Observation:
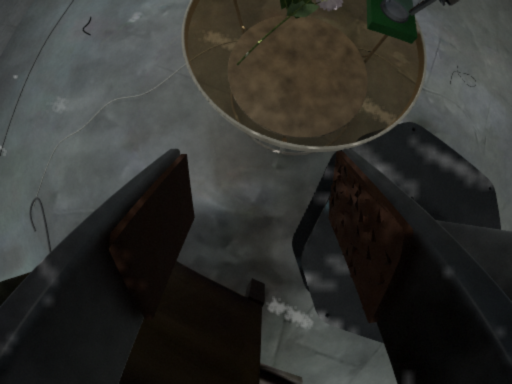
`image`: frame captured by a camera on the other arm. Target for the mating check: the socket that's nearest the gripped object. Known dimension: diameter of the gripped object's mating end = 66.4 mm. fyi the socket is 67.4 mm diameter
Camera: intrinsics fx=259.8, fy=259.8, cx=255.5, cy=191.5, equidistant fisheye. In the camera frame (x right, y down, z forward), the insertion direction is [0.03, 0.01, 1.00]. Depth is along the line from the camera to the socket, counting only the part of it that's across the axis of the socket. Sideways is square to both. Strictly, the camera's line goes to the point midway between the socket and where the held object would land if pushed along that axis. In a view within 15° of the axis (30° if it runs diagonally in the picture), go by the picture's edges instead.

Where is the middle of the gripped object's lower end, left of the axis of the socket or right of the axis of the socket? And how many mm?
Can't tell exactly from this view: probably between 0.0 mm and 11.0 mm right. A closer look or another angle would help.

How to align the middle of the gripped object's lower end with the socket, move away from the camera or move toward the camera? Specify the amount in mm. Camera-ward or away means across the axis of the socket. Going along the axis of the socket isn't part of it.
Hard to tell from this view: somewhere between 8.0 mm toward and 10.0 mm away. A closer look or another angle would help.

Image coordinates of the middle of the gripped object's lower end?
[397, 8]

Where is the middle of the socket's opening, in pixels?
[394, 10]

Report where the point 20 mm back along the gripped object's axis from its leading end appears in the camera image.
[400, 3]

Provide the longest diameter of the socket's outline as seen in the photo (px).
28

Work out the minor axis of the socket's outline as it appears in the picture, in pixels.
16

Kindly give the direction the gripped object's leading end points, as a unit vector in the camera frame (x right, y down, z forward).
[0.03, 0.03, 1.00]

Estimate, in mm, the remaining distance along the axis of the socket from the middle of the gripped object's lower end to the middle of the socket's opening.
Hard to tell from this far: about 0 to 19 mm. A closer look would help.

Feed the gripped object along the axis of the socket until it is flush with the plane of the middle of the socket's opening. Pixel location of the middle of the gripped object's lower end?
[395, 10]
